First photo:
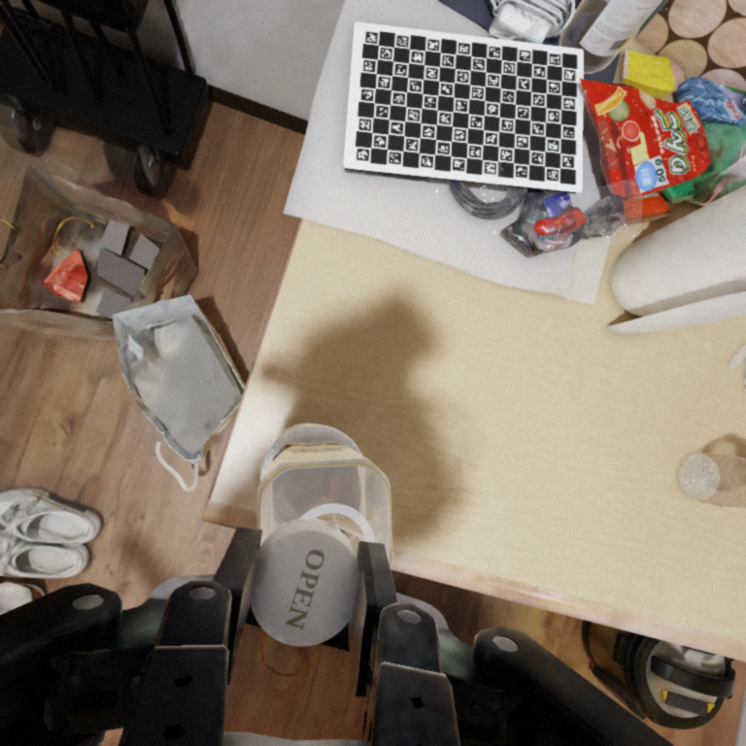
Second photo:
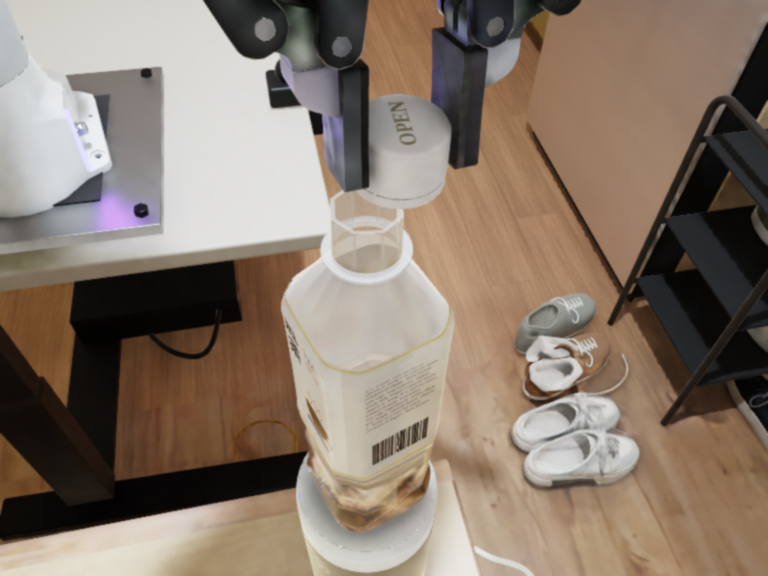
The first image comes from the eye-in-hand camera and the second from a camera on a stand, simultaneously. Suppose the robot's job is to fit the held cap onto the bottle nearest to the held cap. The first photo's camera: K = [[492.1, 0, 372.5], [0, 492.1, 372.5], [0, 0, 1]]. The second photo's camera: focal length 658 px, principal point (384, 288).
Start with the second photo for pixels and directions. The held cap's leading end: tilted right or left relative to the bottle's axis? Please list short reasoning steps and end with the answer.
Leading end at (396, 174)
20 mm back along its center line: (402, 125)
If it were straight, that would be at (399, 123)
The difference has a component of 3.2 px right
At about 3.36 px/mm, that's 3.2 / 3.36 = 1.0 mm
Its rear end leans asin(1.0 / 20) = 3° that way, so its leading end points left
Answer: Left

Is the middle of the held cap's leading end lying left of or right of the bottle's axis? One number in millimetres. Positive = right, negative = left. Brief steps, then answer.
Leading end at (396, 174), bottle at (366, 207)
Gap along the axis ≈ 11.5 mm
Pushed straight on, it lands at (395, 201)
Its miss has a component of 28.8 px right
Scale that way ≈ 3.0 px/mm
Offset = 28.8 / 3.0 = 9.6 mm
Answer: 9.6

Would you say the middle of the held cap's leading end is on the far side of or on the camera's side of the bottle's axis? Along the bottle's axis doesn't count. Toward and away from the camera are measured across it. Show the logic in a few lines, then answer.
The second photo: leading end at (396, 174), bottle at (366, 207)
The first photo: leading end at (305, 570), bottle at (335, 563)
Let g be the gap along the axis, d the offset away from the second photo's camera, and s the offset to the right in the second photo
s ≈ 9.6 mm
In the second photo it looks 10.4 mm out along the axis: 0.73 g + 0.69 d - 0.02 s = 10.4
In the first photo it looks -9.2 mm across the axis (right is positive): -0.7 d - 0.72 s = -9.2
Solving: g = 11.4 mm, d = 3.3 mm
Answer: Far side
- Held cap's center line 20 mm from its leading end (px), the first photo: (305, 588)
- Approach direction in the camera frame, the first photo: [-0.15, 0.09, 0.98]
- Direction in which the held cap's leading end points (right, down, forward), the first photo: [-0.13, 0.15, 0.98]
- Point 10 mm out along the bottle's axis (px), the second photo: (366, 184)
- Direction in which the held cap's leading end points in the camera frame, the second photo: [-0.06, 0.60, 0.79]
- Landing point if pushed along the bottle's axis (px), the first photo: (305, 559)

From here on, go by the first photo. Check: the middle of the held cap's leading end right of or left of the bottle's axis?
Left
